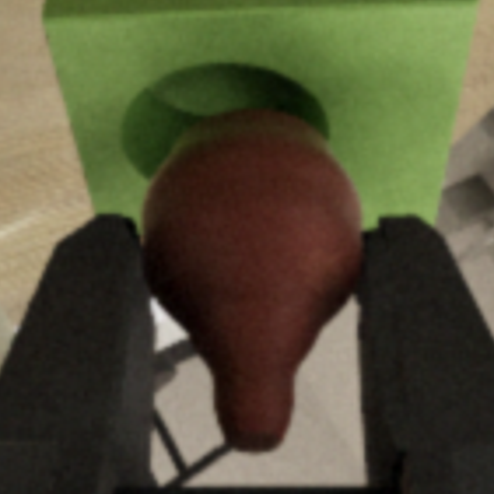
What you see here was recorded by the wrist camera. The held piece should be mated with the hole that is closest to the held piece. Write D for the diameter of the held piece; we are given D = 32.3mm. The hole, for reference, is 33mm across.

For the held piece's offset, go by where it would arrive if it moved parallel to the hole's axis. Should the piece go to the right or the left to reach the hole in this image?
The left
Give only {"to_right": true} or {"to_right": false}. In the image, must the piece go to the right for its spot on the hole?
{"to_right": false}
